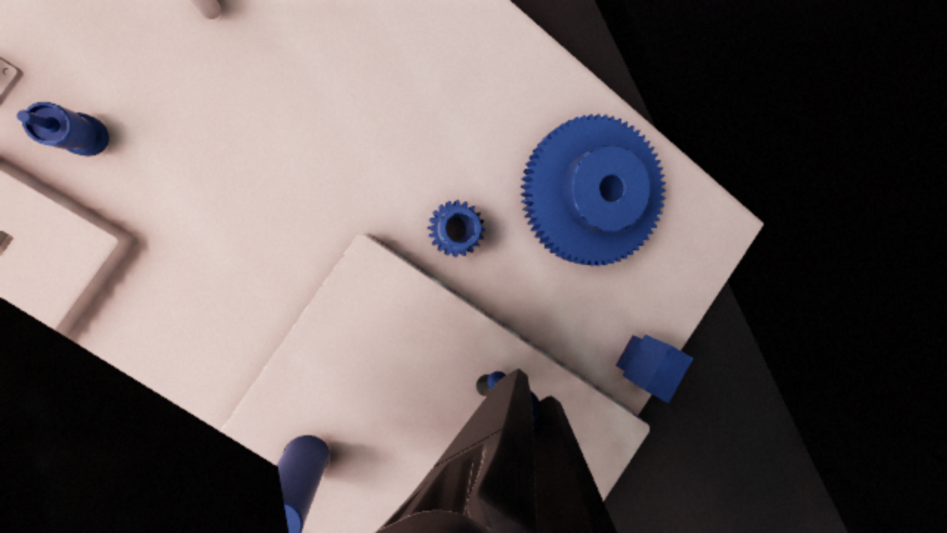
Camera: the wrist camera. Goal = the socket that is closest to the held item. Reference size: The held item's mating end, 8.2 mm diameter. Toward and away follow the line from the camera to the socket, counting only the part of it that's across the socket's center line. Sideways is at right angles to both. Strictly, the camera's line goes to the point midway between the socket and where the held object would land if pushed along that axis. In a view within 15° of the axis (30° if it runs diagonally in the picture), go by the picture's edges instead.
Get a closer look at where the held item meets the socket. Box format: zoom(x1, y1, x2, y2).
zoom(420, 290, 570, 440)
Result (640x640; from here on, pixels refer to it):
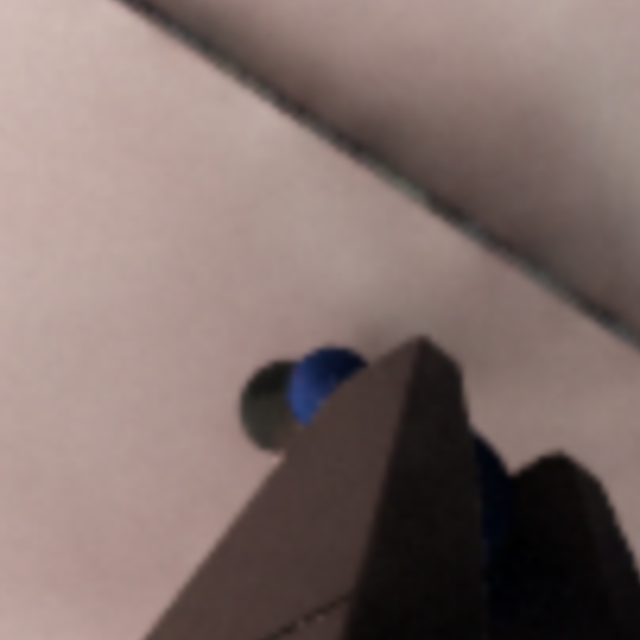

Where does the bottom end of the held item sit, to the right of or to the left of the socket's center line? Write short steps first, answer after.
Leading end at (328, 386), socket at (287, 407)
Gap along the axis ≈ 1.5 mm
Pushed straight in, it lands at (324, 380)
Its miss has a component of 45.3 px to the right
Scale that way ≈ 10.71 px/mm
Offset = 45.3 / 10.71 = 4.2 mm
=> right

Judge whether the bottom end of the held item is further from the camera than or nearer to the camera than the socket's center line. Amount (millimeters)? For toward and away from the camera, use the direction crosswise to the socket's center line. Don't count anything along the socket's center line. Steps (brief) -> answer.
Leading end at (328, 386), socket at (287, 407)
Gap along the axis ≈ 1.5 mm
Pushed straight in, it lands at (324, 380)
Its miss has a component of 3.7 px nearer to the camera
Scale that way ≈ 10.05 px/mm
Offset = 3.7 / 10.05 = 0.4 mm
=> 0.4 mm nearer
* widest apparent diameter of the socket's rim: 98 px
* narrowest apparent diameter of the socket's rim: 90 px
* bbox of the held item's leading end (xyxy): [286, 342, 369, 430]
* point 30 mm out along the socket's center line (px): (369, 563)
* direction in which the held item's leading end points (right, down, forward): [-0.23, -0.04, 0.97]
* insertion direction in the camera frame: [-0.17, -0.08, 0.98]
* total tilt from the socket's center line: 5 degrees
